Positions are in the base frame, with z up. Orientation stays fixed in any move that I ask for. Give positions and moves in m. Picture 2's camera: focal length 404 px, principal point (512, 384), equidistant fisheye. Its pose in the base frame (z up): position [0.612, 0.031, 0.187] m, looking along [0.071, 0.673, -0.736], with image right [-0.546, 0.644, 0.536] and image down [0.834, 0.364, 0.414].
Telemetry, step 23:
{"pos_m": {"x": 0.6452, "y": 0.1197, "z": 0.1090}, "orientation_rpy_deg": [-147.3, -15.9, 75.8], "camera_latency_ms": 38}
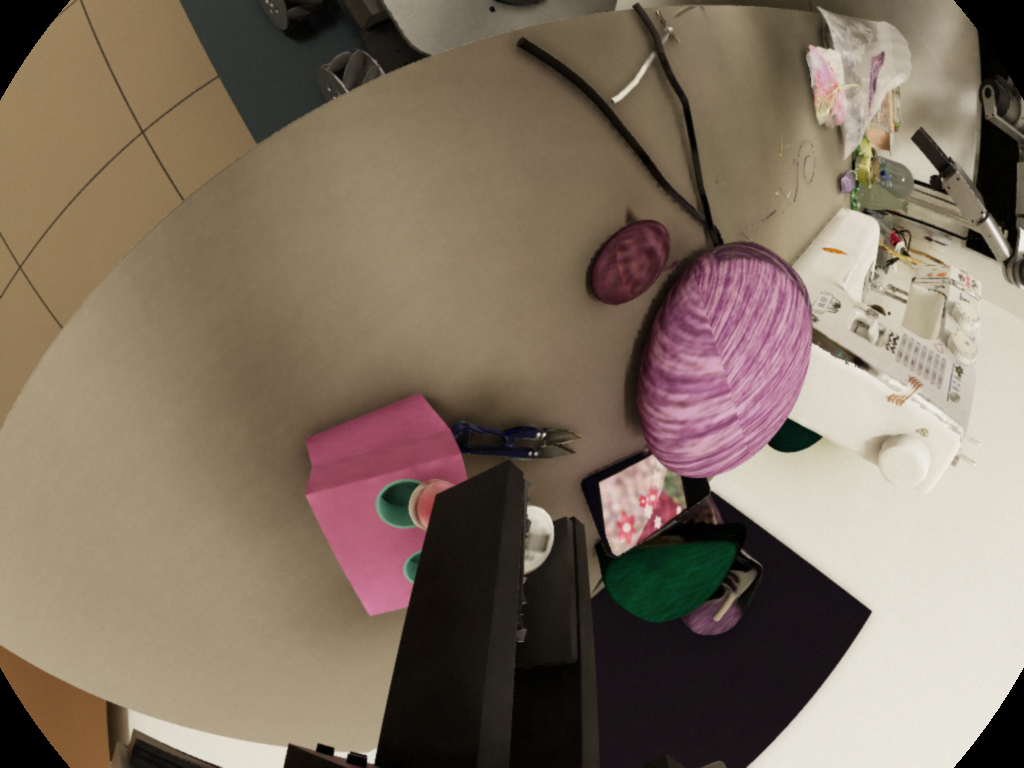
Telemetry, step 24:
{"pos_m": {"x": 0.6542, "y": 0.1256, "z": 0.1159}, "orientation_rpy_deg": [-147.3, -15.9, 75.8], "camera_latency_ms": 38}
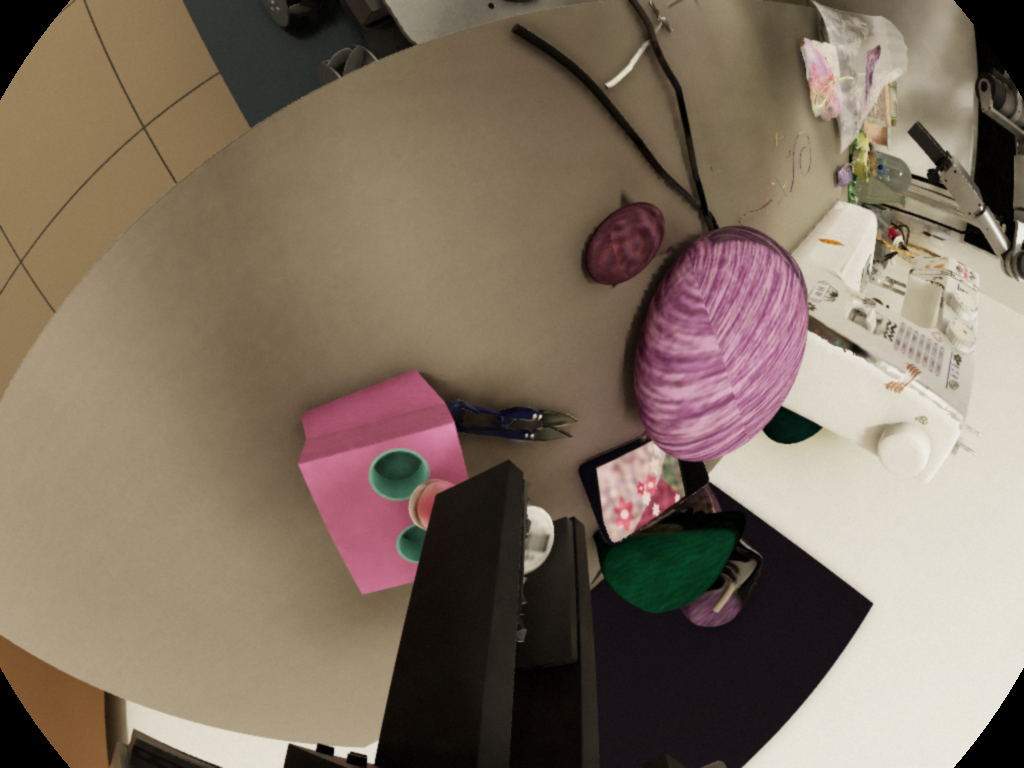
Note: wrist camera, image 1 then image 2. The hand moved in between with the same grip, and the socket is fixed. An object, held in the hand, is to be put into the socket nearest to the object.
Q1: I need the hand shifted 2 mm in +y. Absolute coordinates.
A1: {"x": 0.6542, "y": 0.1276, "z": 0.1159}

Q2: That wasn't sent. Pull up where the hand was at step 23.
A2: {"x": 0.6452, "y": 0.1197, "z": 0.1090}
